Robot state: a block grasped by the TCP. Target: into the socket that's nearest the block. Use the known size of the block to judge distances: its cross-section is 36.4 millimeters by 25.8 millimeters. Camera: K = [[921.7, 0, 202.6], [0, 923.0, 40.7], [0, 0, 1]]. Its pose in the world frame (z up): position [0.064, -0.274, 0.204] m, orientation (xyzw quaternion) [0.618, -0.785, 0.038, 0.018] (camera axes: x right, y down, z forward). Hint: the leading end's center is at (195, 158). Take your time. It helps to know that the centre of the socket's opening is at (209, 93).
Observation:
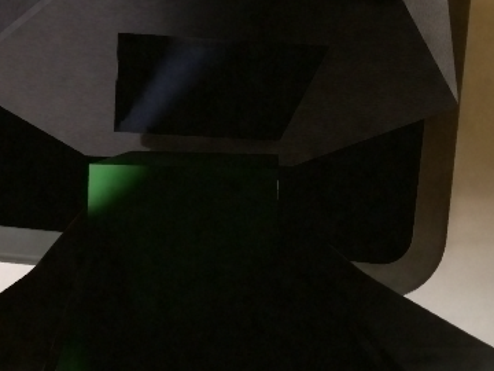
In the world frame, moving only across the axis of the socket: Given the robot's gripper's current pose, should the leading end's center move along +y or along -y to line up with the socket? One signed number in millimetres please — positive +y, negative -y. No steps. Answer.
-2.1
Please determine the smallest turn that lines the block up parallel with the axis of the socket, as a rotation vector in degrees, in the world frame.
[6, 21, -2]
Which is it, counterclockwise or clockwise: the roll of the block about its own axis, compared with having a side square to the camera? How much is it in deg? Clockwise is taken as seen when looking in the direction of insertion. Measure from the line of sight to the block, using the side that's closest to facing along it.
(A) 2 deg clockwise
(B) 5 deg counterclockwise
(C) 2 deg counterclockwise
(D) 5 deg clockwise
B
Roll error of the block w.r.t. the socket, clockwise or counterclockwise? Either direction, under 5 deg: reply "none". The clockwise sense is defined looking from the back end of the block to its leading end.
counterclockwise
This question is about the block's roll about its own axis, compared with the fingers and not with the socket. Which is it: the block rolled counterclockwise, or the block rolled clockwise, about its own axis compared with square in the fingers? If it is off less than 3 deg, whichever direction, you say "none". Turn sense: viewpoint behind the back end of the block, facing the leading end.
counterclockwise
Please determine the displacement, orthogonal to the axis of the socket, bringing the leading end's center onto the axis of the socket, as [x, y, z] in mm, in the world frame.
[1.1, -2.1, 3.9]
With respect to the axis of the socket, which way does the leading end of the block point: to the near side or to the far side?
near side
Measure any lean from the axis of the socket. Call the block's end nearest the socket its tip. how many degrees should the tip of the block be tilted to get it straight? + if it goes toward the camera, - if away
-22°
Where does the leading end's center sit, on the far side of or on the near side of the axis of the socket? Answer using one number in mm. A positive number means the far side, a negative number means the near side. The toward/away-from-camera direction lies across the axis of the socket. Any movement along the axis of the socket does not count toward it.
+4.1
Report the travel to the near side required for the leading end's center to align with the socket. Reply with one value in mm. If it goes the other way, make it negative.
+4.1
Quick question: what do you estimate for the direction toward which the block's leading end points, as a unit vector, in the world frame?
[0.97, -0.26, -0.03]
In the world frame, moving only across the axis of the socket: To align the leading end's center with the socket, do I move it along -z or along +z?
+z
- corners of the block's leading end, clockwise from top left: (88, 163), (131, 150), (278, 154), (278, 169)
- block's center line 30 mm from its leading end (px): (190, 355)
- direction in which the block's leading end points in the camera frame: [0.02, -1.00, 0.07]
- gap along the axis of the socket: 9.2 mm
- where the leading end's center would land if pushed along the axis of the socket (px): (196, 103)
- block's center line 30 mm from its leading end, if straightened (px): (189, 361)
